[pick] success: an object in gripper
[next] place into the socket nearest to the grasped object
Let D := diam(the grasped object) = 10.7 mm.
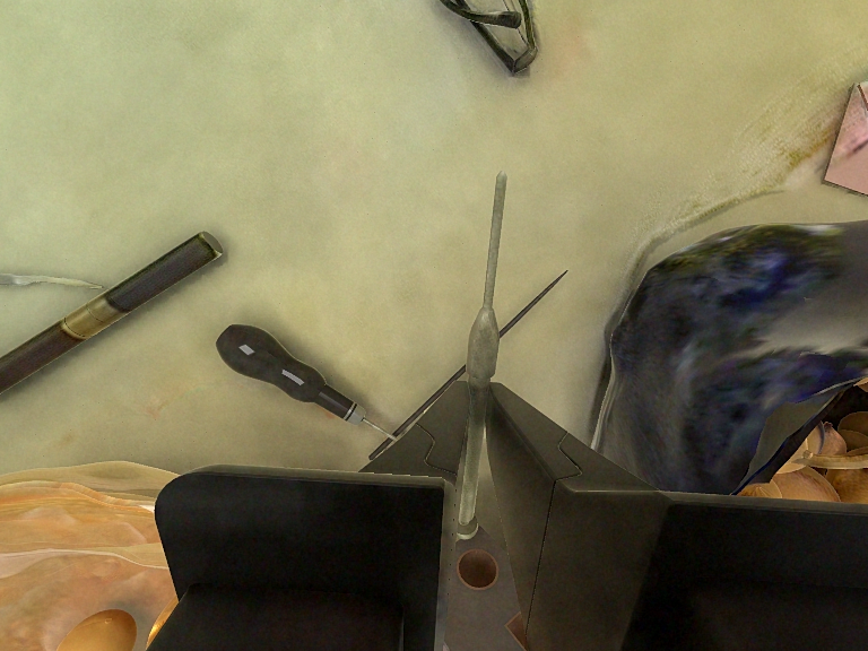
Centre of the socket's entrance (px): (477, 568)
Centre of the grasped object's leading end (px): (462, 528)
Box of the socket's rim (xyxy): [458, 550, 496, 587]
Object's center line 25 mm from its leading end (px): (468, 481)
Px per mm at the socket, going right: 2.6
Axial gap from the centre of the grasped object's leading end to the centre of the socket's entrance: 17 mm
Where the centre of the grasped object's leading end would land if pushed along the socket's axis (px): (463, 562)

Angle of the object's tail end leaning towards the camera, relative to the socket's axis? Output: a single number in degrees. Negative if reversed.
7.2

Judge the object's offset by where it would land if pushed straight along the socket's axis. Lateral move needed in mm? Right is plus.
5 mm

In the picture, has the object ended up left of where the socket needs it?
Yes

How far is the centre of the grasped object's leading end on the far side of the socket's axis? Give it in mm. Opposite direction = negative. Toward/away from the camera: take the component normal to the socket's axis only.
2

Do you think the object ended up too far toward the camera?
No
